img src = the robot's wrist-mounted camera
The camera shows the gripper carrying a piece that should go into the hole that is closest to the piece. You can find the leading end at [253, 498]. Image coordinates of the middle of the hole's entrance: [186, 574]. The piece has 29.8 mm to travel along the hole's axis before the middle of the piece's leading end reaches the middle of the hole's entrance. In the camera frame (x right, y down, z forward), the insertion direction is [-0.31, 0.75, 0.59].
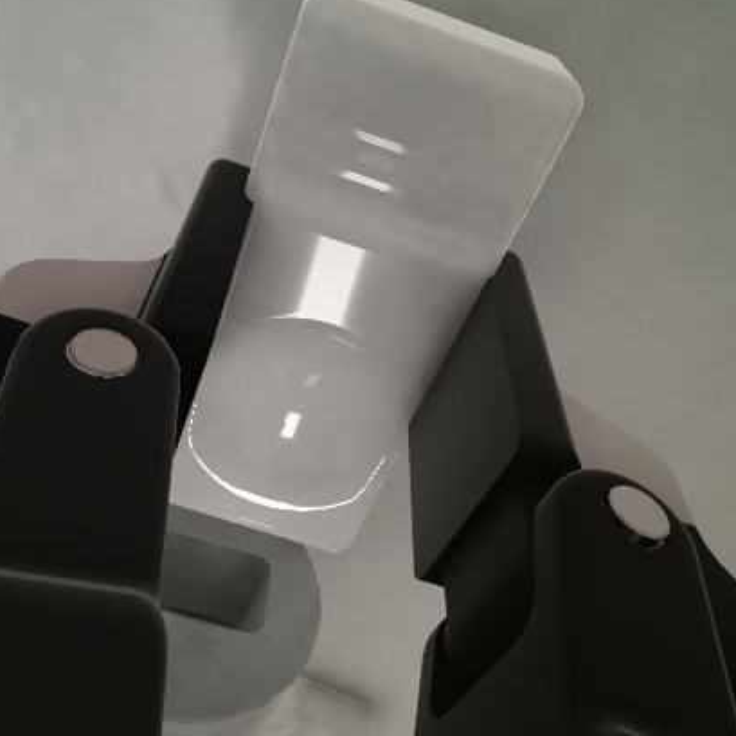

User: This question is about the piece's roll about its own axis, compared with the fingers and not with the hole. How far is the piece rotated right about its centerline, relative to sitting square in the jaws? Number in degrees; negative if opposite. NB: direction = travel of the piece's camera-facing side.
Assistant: -1
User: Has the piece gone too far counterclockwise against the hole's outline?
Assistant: No
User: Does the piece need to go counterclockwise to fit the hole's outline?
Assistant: Yes
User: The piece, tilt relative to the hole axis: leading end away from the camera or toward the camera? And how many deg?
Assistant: toward, 4 degrees
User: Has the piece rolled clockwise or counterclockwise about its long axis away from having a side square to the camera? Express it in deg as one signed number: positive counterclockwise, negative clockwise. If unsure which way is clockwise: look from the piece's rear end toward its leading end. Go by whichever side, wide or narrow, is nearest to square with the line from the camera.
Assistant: 8
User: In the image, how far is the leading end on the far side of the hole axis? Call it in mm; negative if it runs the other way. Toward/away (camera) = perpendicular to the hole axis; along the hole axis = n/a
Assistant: -4.7
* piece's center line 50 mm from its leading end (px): [375, 202]
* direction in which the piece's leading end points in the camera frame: [-0.31, 0.80, 0.52]
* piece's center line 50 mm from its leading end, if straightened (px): [383, 219]
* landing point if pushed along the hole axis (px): [202, 606]
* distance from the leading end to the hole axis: 6.9 mm
